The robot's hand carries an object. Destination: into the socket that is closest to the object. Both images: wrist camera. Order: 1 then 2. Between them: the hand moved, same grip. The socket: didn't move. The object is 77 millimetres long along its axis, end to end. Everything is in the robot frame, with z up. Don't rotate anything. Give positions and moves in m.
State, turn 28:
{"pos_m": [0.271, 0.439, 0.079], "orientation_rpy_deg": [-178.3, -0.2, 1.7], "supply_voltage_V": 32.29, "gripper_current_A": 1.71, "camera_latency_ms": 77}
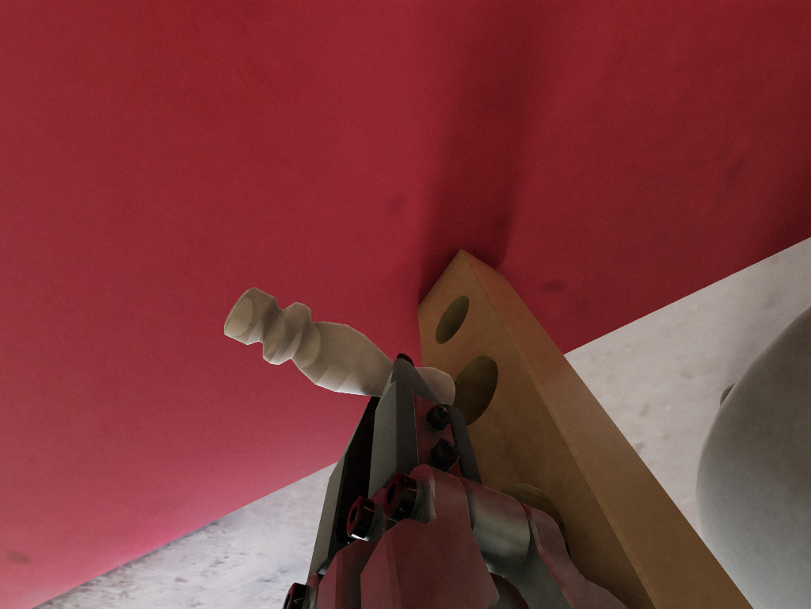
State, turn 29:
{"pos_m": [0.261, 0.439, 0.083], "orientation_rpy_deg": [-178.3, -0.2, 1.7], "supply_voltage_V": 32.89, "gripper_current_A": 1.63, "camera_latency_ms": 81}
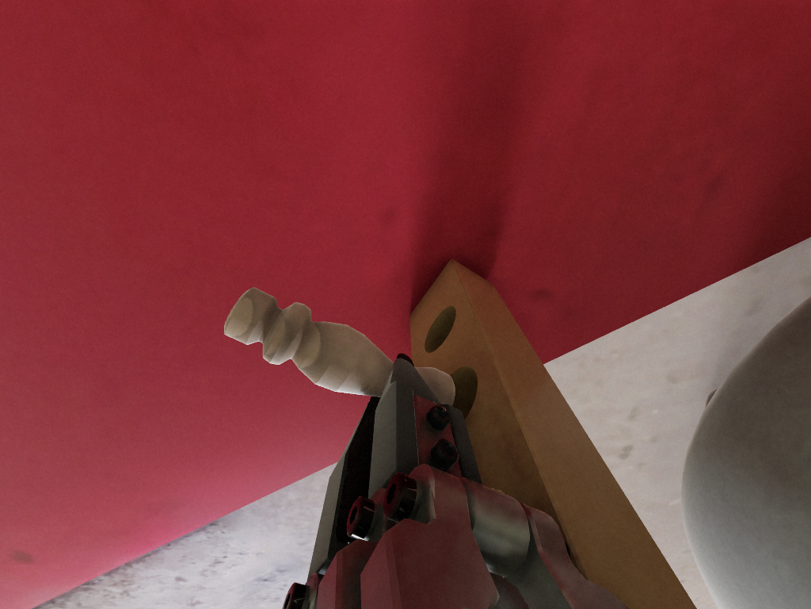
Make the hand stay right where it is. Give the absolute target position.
[0.261, 0.439, 0.083]
